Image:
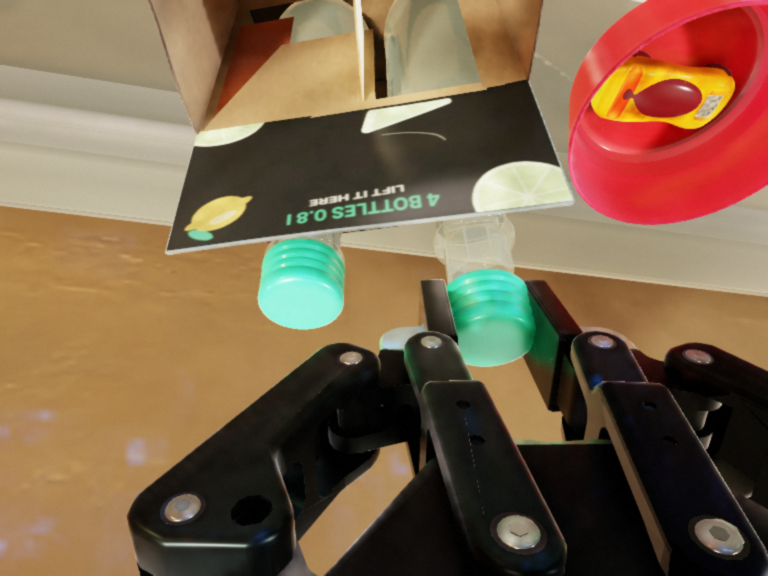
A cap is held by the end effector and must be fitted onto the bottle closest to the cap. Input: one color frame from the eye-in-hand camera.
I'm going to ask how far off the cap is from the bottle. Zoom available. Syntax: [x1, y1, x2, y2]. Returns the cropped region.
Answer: [430, 230, 580, 380]
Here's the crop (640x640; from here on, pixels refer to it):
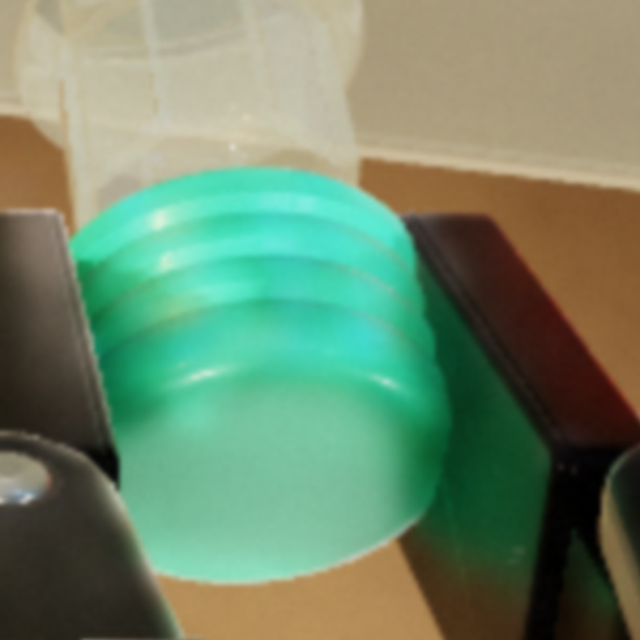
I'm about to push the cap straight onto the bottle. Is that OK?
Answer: Not yet. Shift the cap 3 mm toward the camera. Then push it straight on.
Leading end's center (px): (227, 285)
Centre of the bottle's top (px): (216, 211)
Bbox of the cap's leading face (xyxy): [40, 157, 418, 398]
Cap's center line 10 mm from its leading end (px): (246, 400)
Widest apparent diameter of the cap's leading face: 381 px
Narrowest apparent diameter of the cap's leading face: 236 px
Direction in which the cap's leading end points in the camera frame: [-0.01, -0.76, 0.65]
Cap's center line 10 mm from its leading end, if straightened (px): (248, 401)
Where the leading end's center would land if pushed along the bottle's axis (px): (219, 243)
